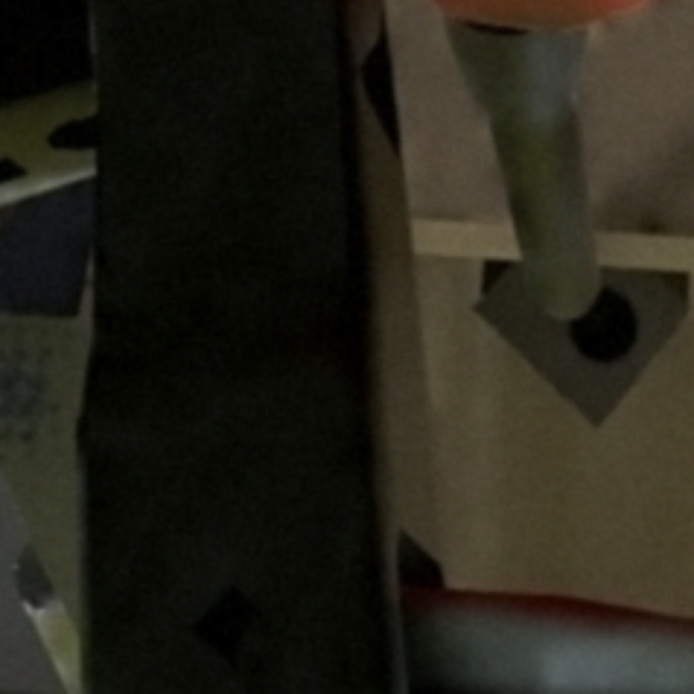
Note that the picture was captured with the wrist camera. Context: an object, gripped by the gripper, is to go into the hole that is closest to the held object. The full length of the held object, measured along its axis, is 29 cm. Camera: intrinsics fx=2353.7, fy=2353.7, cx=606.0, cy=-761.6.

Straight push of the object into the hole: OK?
Not yet. Tilt the object's rear end 8.3° down in the image, pivoting on its leading end. Shift the object 5 mm right. Then slide it straight in.
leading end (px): (564, 281)
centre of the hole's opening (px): (602, 323)
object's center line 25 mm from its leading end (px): (558, 239)
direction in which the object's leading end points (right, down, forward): [0.02, 0.58, 0.82]
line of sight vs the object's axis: 11.5°
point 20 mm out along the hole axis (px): (602, 318)
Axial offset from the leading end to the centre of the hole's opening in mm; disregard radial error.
Unclear from nearly end-on: roughly 142 to 194 mm. A look from the side would settle it.
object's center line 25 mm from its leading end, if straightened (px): (561, 269)
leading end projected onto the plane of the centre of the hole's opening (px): (576, 327)
